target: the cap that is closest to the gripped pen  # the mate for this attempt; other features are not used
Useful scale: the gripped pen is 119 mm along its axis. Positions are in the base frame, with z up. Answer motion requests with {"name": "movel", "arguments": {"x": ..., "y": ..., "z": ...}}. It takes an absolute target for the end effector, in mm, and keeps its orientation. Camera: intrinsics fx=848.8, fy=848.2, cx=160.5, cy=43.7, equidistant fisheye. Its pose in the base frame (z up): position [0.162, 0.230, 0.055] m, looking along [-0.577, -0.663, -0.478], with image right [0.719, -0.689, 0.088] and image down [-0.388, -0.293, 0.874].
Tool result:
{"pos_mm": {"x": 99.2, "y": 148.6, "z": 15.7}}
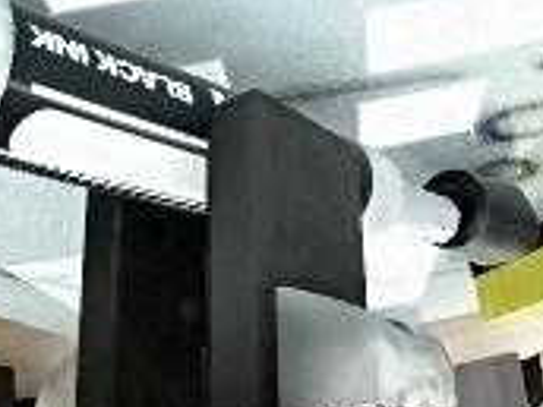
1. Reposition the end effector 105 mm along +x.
{"name": "movel", "arguments": {"x": 204.2, "y": 148.6, "z": 15.7}}
